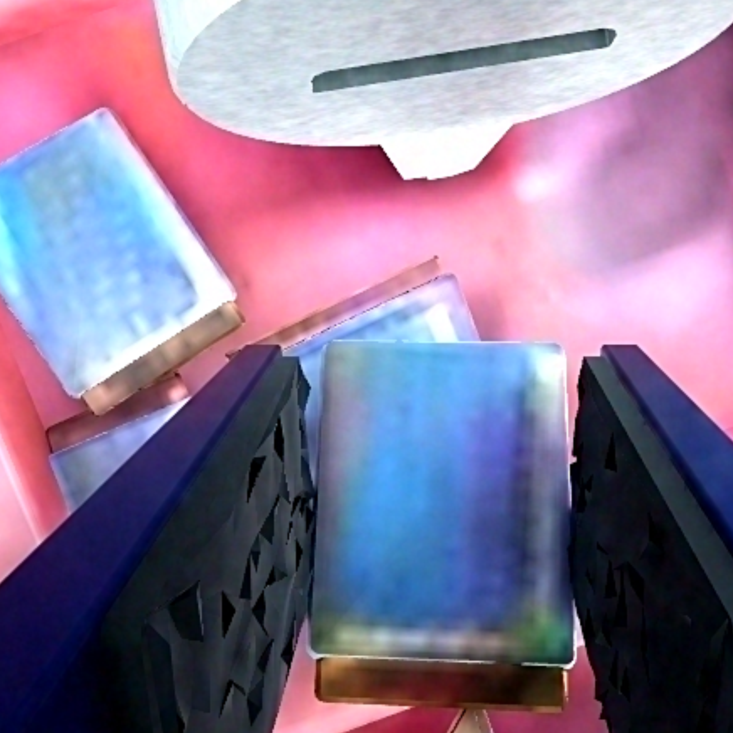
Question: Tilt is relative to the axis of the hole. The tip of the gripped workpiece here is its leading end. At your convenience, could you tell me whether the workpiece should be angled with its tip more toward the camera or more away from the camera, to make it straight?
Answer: Toward
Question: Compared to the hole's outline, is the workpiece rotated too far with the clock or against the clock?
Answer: with
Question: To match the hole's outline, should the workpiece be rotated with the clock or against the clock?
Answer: against
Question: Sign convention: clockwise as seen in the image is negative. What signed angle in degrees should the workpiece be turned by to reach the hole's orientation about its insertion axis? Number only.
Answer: 5
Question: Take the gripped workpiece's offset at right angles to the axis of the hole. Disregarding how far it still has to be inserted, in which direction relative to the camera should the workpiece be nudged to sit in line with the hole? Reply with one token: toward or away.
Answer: toward
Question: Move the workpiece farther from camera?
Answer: No
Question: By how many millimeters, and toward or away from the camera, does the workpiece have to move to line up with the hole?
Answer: 10.3 mm toward the camera.
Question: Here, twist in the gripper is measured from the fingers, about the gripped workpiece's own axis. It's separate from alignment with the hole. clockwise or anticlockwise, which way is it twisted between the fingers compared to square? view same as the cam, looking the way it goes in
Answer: clockwise
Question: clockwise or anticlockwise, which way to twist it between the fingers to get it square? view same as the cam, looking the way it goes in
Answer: anticlockwise
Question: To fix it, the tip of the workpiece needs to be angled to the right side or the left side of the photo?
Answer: It needs to be angled to the left side.
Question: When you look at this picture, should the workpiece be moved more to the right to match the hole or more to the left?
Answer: right
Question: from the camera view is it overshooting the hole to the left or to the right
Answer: to the left
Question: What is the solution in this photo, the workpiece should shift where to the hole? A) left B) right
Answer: B
